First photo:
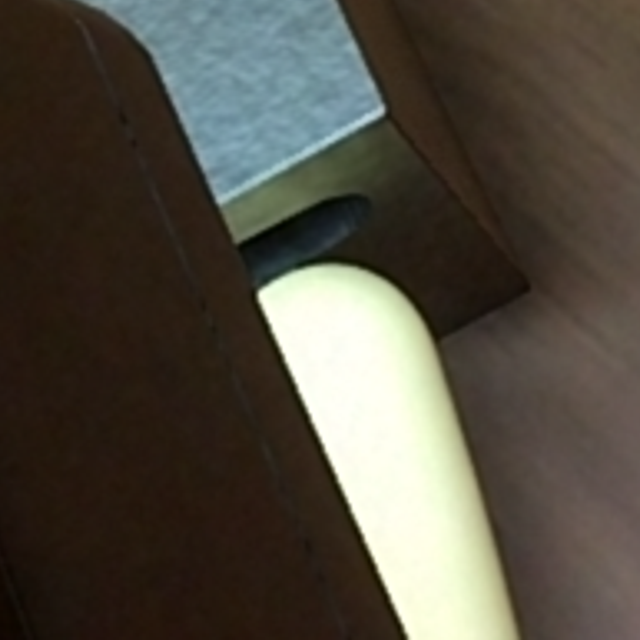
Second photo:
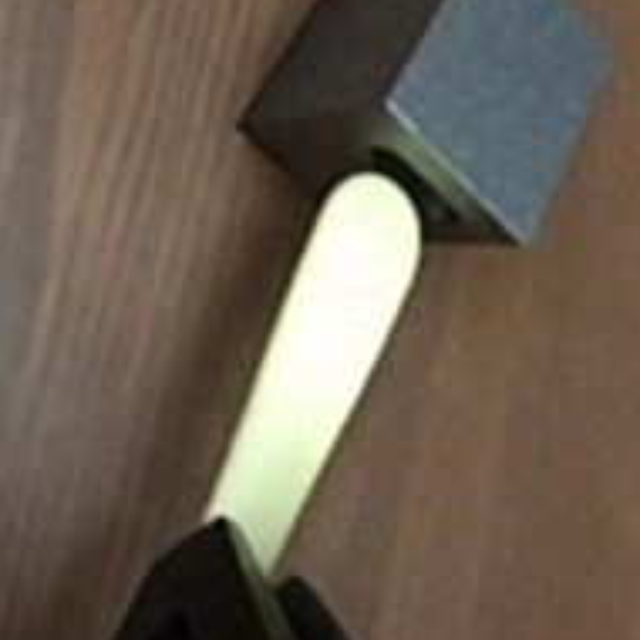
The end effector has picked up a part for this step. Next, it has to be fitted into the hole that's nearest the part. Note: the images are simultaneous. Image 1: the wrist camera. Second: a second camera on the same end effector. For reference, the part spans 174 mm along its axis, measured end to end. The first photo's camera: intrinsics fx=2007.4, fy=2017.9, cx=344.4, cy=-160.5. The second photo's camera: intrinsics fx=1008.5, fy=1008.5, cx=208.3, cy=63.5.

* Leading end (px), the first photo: (287, 284)
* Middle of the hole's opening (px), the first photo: (261, 259)
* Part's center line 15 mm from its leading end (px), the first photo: (329, 414)
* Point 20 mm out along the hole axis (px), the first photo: (335, 451)
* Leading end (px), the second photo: (390, 188)
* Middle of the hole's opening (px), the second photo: (415, 186)
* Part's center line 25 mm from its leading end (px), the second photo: (343, 298)
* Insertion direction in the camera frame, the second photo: [0.51, -0.74, 0.43]
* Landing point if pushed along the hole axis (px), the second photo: (391, 187)
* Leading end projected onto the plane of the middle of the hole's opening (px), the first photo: (286, 283)
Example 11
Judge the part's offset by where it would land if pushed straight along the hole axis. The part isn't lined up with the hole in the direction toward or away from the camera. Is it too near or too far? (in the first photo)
Too far
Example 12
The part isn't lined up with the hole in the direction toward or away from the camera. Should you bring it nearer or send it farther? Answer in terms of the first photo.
Nearer
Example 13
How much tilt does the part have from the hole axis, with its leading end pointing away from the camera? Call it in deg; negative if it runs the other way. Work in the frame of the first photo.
9
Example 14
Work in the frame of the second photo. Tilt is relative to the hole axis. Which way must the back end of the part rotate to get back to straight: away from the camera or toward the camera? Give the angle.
Away from the camera, 8°
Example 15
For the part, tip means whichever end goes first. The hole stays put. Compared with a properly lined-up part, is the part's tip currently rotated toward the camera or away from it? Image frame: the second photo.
The tip is rotated 8° away from the camera.
